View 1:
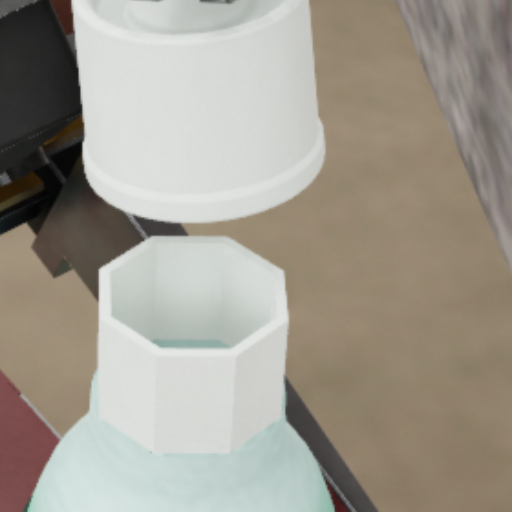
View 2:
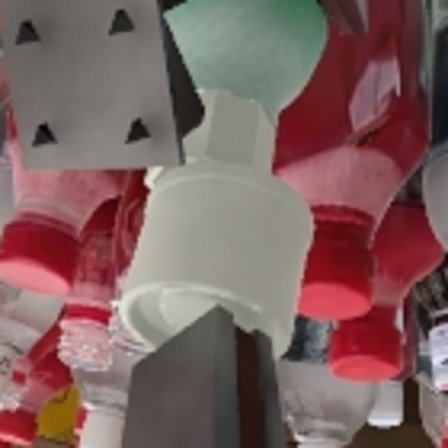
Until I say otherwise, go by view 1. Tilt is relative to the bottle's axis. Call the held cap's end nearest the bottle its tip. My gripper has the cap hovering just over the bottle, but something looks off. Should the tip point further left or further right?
Further left.
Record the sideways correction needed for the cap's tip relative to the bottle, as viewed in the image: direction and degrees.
Left, 7°
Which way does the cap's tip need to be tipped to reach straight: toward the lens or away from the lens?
Away from the lens, by 6°.
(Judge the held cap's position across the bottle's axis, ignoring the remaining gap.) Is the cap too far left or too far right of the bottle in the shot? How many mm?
Right, 0.9 mm
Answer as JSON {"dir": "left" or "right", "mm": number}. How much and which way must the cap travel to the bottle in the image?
{"dir": "left", "mm": 0.9}
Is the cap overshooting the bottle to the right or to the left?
right
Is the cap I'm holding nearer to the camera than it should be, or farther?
It's farther than it should be.
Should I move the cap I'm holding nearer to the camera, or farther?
I should move it nearer.
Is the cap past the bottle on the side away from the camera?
Yes
